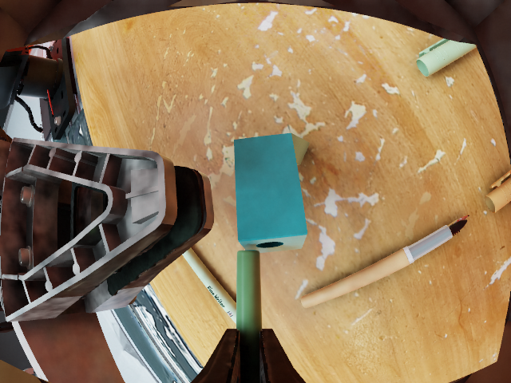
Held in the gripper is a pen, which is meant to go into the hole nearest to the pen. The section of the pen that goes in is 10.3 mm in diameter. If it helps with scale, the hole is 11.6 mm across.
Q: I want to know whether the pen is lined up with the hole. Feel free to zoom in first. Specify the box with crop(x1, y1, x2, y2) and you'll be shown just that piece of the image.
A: crop(180, 190, 310, 320)
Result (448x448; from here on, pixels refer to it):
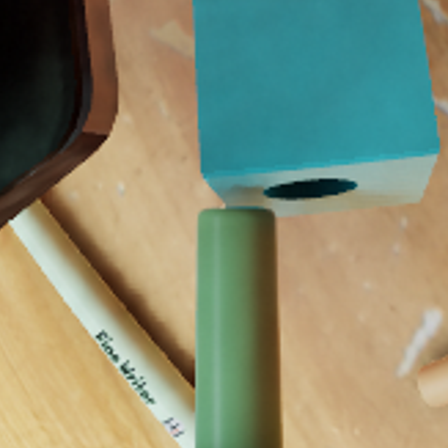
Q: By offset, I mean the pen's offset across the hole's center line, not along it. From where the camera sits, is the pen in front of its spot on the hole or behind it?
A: in front
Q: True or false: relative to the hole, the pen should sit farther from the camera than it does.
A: True
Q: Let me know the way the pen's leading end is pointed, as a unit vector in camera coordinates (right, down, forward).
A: [-0.01, -0.96, 0.27]
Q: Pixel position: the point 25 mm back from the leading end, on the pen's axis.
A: [238, 416]
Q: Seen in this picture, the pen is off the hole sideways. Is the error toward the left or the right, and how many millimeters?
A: Toward the left, 8.9 mm
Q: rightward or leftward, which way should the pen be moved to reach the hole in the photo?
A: rightward
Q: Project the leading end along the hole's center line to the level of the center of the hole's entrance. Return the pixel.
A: [235, 190]
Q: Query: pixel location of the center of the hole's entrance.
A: [310, 189]
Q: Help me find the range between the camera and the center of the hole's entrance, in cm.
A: 10.4 cm
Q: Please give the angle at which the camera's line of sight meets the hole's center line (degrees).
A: 78 degrees
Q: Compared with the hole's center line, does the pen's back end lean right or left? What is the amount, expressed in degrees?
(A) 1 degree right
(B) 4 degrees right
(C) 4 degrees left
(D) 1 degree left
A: C
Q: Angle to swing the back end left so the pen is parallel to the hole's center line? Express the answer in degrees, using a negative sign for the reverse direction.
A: -4
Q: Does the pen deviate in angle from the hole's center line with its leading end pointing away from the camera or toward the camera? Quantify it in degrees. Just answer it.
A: toward, 9 degrees
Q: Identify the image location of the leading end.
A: [236, 207]
